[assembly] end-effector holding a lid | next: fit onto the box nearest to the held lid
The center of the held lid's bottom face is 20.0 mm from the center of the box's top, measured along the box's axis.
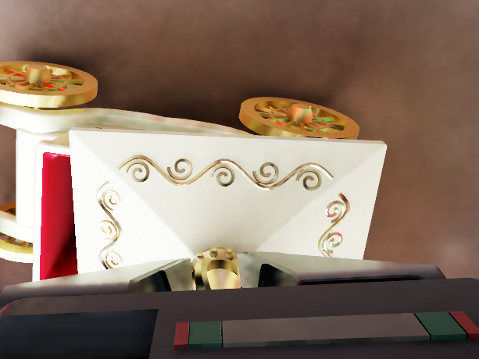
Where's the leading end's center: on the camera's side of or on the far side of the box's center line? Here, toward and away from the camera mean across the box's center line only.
camera's side

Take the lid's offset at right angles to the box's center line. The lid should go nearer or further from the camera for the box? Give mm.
Further, 14.8 mm.

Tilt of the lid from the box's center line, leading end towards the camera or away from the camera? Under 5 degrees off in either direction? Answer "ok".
ok

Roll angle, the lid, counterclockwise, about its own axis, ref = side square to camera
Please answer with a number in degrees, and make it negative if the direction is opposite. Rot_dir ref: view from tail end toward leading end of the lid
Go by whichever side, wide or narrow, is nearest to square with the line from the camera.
-5

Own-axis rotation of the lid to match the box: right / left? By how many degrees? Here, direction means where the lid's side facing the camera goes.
right, 7 degrees

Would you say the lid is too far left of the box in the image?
No

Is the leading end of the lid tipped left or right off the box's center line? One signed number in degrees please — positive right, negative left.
1

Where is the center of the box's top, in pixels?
(147, 239)

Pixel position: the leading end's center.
(218, 238)

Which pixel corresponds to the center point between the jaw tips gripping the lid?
(218, 282)

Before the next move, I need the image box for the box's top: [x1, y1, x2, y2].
[31, 141, 280, 322]

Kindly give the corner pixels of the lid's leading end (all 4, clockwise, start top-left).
(71, 126), (384, 140), (343, 332), (83, 316)

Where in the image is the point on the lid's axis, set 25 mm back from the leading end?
(219, 280)

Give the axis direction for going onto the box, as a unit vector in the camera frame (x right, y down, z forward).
[0.05, -0.45, 0.89]

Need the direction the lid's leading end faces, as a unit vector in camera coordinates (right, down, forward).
[0.06, -0.44, 0.90]

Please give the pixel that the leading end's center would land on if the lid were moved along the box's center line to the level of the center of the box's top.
(216, 210)

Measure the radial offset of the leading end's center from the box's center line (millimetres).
29.9 mm
